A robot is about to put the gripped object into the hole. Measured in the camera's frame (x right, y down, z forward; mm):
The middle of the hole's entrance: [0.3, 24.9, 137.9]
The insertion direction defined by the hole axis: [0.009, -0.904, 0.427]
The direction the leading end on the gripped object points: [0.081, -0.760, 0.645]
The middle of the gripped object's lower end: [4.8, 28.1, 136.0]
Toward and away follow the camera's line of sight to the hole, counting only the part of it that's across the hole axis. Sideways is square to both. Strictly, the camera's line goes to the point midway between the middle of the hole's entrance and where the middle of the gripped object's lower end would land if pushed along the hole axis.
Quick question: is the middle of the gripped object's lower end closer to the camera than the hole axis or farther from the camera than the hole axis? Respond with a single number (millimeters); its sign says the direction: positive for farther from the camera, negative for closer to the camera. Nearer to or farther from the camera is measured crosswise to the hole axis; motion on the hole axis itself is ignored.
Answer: 0

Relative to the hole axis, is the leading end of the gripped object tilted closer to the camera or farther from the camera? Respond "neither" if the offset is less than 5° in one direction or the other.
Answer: farther

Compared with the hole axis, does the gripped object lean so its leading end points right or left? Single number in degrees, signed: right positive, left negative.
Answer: 4

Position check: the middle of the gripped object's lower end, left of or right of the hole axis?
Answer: right
